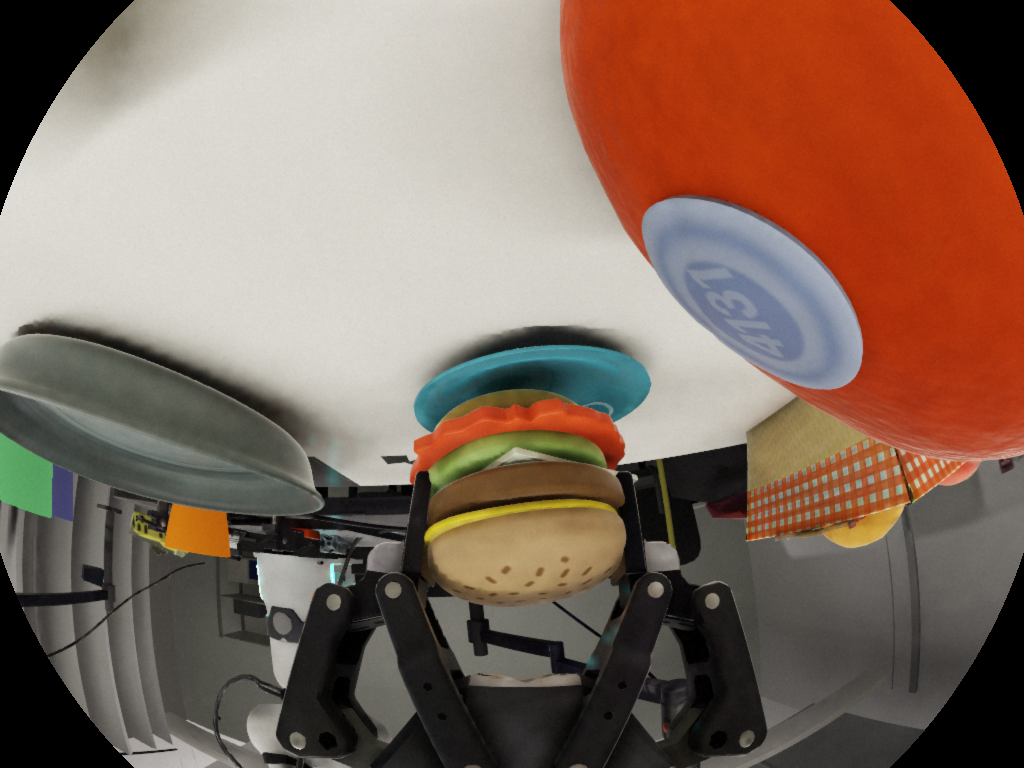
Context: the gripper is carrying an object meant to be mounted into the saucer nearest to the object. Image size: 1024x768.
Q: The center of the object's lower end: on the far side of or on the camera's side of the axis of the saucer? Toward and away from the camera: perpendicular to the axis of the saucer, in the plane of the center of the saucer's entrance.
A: Camera's side
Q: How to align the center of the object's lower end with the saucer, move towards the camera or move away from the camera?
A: Away
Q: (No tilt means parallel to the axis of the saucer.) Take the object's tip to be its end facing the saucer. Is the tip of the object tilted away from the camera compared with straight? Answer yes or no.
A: yes
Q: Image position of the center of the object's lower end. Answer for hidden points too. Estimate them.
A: x=511, y=433
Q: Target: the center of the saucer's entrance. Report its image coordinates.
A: x=536, y=410
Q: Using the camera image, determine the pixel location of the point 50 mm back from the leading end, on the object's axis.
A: x=527, y=557
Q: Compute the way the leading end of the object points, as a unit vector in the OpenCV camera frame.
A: [-0.11, -0.75, 0.65]
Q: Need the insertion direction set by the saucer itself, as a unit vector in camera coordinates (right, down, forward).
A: [-0.10, -0.89, 0.44]
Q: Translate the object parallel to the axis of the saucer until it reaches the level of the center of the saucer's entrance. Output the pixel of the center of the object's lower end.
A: x=508, y=410
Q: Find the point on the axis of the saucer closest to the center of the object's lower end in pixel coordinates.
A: x=539, y=433
